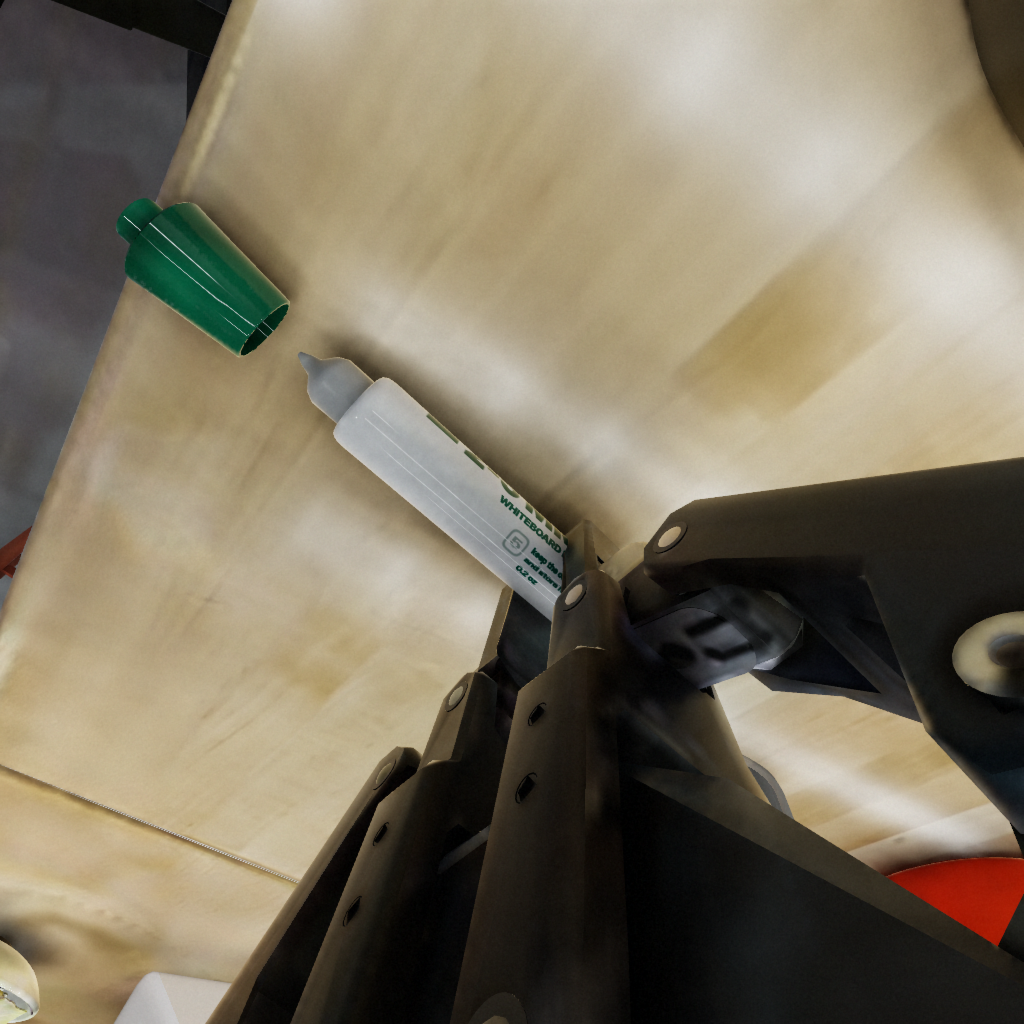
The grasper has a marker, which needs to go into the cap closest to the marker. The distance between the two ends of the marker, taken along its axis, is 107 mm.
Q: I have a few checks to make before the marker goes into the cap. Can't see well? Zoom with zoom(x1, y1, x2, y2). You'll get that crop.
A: zoom(180, 260, 470, 550)
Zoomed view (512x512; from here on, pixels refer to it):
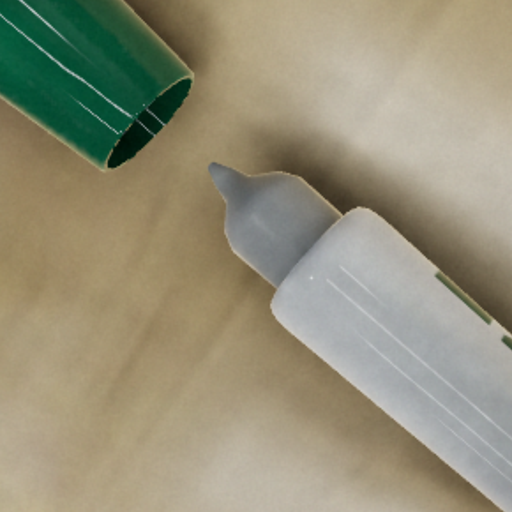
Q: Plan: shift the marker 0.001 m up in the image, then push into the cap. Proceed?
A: No. That move goes the wrong way. Tilt the marker's tail end 6° away from the camera, pivoting on its leading end. Move the marker 0.001 m down in the image. Then slide it straight in.
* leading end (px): [210, 165]
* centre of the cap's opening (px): [150, 123]
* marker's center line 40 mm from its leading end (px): [471, 392]
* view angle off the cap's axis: 80°
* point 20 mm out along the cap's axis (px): [293, 248]
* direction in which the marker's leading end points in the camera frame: [-0.72, -0.64, -0.25]
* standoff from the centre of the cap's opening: 0.007 m
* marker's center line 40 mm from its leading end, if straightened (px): [466, 389]
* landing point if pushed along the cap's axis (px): [156, 117]
